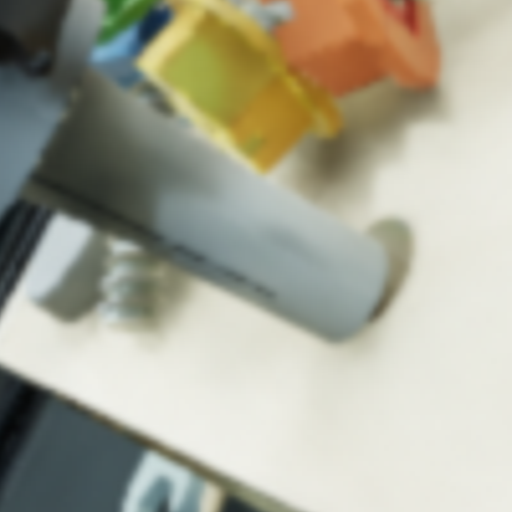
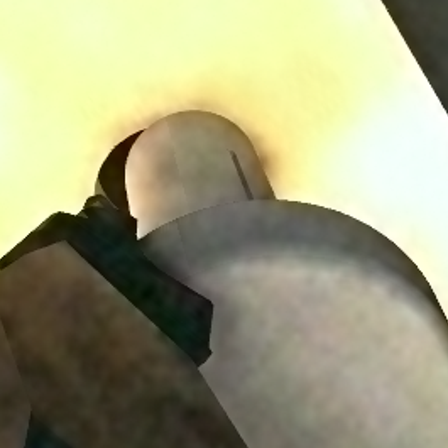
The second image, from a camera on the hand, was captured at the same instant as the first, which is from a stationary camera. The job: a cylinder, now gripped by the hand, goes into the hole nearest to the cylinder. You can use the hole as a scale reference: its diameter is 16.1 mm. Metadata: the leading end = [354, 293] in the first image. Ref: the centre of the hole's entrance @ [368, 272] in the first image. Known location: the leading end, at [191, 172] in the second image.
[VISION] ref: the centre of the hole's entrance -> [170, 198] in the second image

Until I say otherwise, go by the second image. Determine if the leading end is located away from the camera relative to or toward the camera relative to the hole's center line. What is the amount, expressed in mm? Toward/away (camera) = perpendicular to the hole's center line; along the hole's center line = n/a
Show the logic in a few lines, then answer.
The second image: leading end at [191, 172], hole at [170, 198]
The first image: leading end at [354, 293], hole at [368, 272]
Let g be the gap along the axis, d the offset away from the second image's camera, and s the offset to the right in the second image
s ≈ 2.5 mm
In the second image it looks -2.4 mm out along the axis: 0.37 g + 0.93 d - 0.02 s = -2.4
In the first image it looks 0.1 mm out along the axis: 0.87 g + 0.49 d + 0.1 s = 0.1
Solving: g = 1.6 mm, d = -3.2 mm
Answer: toward, 3.2 mm

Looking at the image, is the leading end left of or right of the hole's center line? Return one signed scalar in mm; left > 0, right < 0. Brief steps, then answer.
Leading end at [191, 172], hole at [170, 198]
Gap along the axis ≈ 1.7 mm
Pushed straight in, it lands at [191, 167]
Its miss has a component of 23.4 px right
Scale that way ≈ 9.47 px/mm
Offset = 23.4 / 9.47 = 2.5 mm
Answer: -2.5

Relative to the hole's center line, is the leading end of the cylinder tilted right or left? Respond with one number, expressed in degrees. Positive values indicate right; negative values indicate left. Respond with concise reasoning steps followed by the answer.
Leading end at [191, 172]
50 mm back along its center line: [264, 412]
If it were straight, that would be at [219, 397]
The difference has a component of 43.0 px right
At about 12.68 px/mm, that's 43.0 / 12.68 = 3.4 mm
Its tail end leans asin(3.4 / 50) = 4° that way, so its leading end points left
Answer: -4

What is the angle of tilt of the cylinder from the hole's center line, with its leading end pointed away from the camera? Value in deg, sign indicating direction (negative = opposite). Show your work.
If it were straight, the cylinder would be seen about 21° from end-on
It's seen about 23° from end-on
Its tail end leans 23 - 21 = 2° away from the camera, so its leading end points toward the camera
Answer: -2
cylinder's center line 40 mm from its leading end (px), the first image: [74, 142]
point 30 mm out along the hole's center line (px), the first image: [177, 152]
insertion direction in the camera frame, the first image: [0.82, 0.53, 0.21]
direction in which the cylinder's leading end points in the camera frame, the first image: [0.86, 0.48, 0.17]
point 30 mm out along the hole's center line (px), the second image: [181, 319]
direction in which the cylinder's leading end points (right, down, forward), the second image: [-0.18, -0.49, 0.85]
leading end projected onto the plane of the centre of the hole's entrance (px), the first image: [364, 299]
